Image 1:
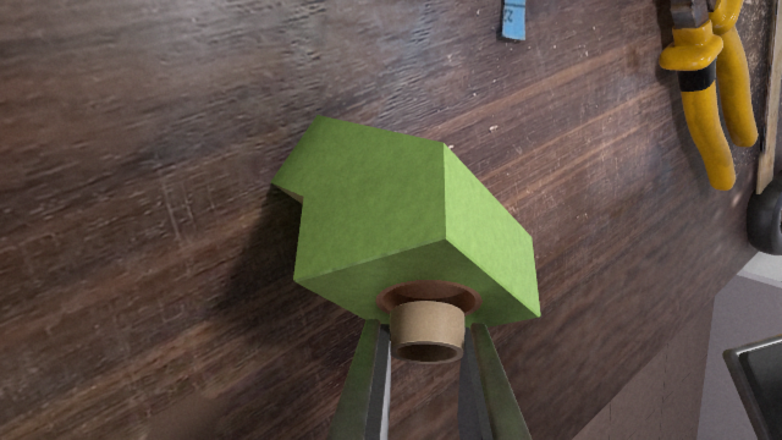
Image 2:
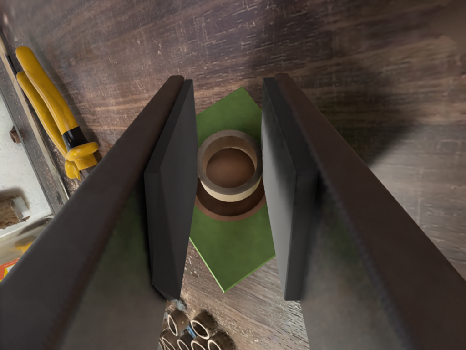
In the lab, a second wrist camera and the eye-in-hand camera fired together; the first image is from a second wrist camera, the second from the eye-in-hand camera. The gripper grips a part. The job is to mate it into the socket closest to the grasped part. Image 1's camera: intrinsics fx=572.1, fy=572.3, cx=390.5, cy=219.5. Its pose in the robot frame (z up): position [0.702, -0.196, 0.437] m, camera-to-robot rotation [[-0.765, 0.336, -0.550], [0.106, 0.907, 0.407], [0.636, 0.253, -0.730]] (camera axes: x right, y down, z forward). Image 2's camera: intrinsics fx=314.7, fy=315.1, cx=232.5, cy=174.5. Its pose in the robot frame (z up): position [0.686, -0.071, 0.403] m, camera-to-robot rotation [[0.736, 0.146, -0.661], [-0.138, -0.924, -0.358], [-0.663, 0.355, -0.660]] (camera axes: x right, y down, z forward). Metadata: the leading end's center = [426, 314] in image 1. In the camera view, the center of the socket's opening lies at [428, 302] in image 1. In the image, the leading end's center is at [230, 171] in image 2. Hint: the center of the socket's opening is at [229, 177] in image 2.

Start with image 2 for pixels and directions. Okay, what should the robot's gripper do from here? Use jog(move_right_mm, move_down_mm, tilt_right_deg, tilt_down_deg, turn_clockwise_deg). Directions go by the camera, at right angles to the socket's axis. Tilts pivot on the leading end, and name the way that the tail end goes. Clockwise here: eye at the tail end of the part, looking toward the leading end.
jog(-0.4, 1.6, -1, 2, 0)
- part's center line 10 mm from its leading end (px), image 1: [426, 349]
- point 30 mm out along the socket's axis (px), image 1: [429, 414]
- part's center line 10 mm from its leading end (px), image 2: [229, 162]
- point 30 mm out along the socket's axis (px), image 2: [225, 150]
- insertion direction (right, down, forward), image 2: [0.02, 0.23, 0.97]
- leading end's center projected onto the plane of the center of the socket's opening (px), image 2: [230, 173]
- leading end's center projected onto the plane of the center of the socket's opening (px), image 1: [426, 304]
